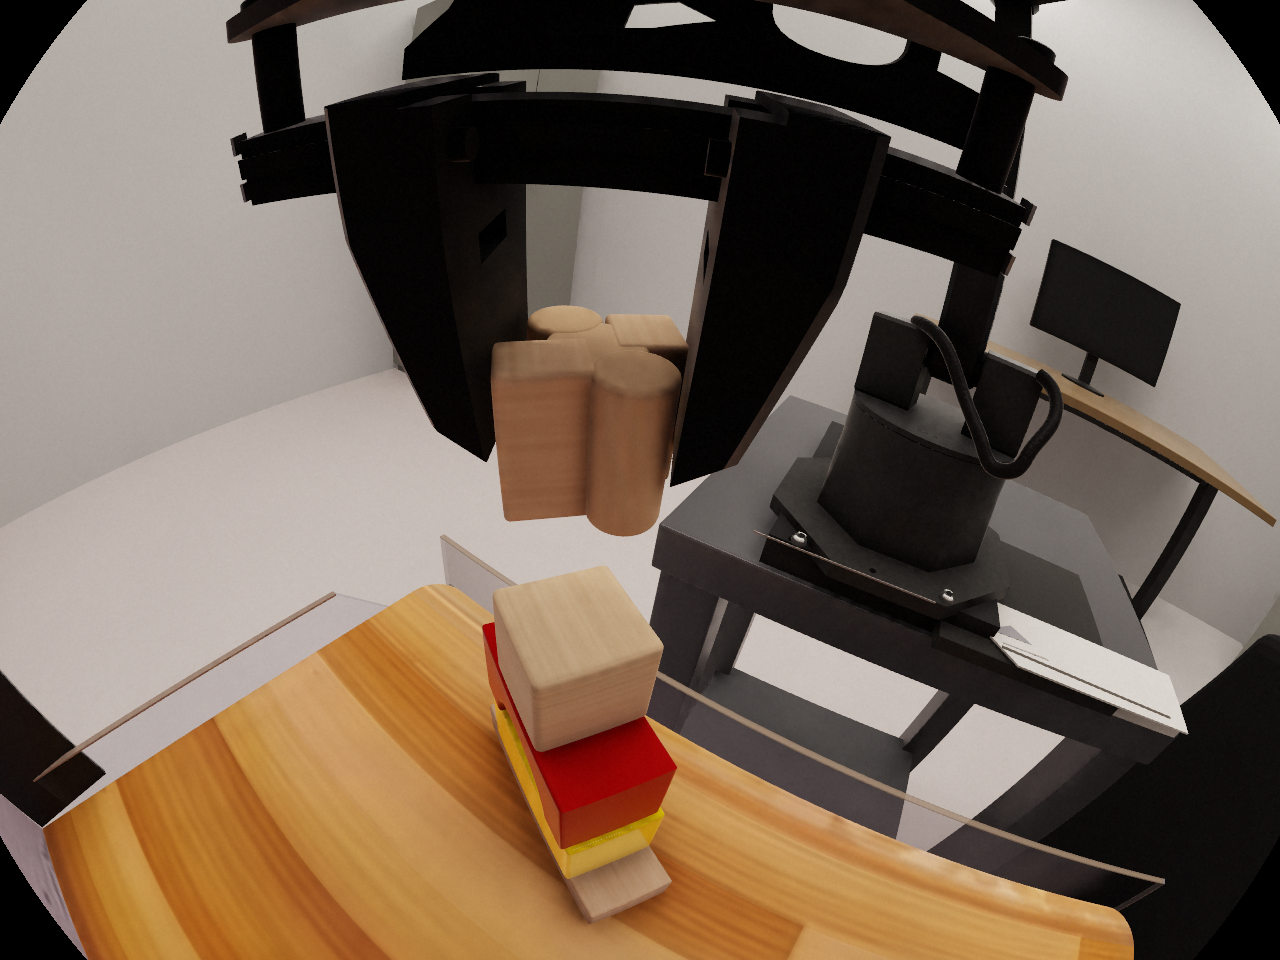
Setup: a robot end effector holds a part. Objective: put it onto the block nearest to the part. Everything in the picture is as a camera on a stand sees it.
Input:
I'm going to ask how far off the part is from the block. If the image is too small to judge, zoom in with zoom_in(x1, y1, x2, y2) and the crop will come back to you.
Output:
zoom_in(240, 240, 780, 780)
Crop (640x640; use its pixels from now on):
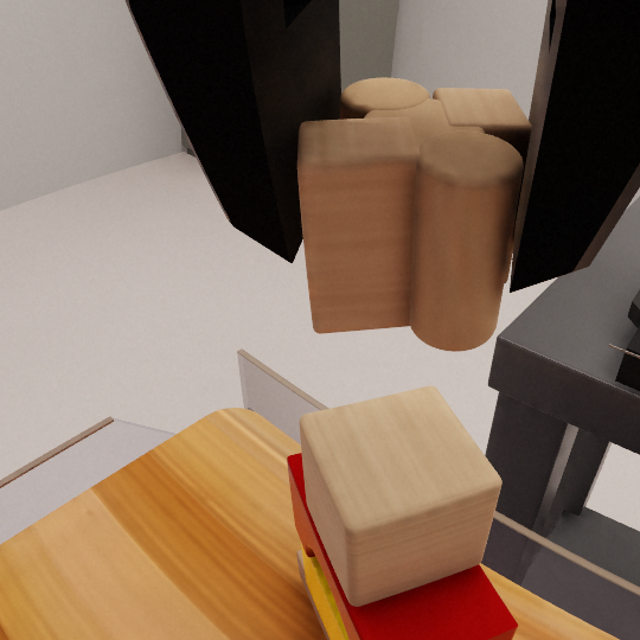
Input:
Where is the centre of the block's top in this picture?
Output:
(397, 445)
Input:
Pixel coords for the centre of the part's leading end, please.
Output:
(411, 280)
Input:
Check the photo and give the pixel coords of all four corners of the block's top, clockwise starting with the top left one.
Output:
(297, 411), (435, 380), (506, 479), (348, 528)
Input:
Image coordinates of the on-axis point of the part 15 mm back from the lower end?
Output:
(415, 194)
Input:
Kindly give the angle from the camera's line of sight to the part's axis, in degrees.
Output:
49
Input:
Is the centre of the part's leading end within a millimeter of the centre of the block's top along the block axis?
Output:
No
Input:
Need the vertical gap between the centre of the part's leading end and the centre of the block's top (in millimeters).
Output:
34.4
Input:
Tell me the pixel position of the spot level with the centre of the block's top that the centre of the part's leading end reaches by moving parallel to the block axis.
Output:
(397, 444)
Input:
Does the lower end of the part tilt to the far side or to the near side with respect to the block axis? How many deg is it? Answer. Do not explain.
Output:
10° to the far side
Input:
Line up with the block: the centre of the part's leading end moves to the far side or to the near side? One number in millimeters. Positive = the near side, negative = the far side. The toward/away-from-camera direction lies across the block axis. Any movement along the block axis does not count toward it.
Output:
0.3
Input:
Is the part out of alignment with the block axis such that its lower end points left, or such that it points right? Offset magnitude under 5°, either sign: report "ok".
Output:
ok
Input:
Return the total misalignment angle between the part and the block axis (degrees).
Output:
10
